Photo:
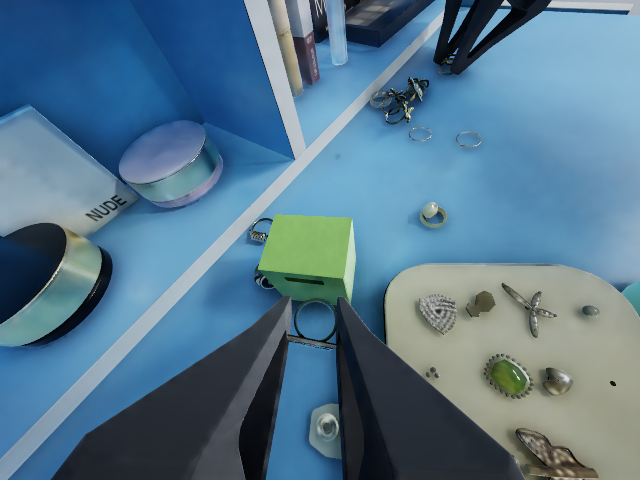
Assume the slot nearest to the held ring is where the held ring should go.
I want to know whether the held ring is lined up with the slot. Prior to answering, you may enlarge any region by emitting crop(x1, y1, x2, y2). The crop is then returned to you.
crop(250, 240, 380, 370)
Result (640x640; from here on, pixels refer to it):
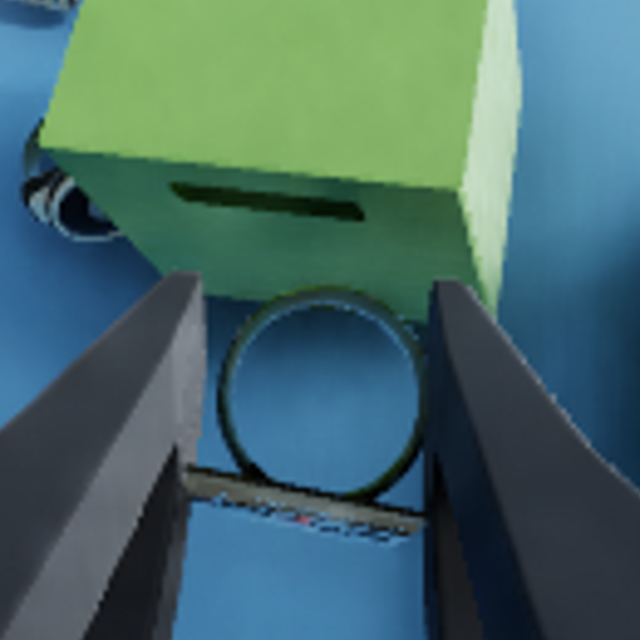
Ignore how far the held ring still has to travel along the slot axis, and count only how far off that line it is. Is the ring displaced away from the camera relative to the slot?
No
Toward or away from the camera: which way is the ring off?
Toward the camera
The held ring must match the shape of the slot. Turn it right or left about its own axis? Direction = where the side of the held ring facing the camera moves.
Left
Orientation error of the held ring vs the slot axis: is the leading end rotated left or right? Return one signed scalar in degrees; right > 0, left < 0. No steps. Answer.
+0.5
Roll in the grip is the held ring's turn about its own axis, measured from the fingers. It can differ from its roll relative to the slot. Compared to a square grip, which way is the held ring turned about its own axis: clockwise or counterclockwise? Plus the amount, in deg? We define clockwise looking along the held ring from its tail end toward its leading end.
3.4 degrees clockwise
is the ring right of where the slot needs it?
yes
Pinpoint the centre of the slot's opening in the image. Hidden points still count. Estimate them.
(266, 202)
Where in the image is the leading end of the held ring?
(344, 289)
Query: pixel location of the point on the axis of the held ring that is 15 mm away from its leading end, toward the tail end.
(314, 453)
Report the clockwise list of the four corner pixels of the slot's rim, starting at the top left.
(164, 181), (359, 202), (368, 222), (179, 201)
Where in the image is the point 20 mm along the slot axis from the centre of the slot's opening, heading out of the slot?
(223, 399)
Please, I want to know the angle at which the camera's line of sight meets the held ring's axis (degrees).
74.8
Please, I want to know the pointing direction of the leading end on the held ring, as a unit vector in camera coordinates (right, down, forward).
[0.18, -0.86, 0.48]
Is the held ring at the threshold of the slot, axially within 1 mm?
No
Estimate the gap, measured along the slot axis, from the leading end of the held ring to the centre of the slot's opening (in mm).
9
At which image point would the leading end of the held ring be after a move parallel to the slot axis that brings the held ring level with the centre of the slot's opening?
(360, 199)
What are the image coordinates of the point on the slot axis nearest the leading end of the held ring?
(247, 287)
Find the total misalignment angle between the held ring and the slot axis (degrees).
0.5
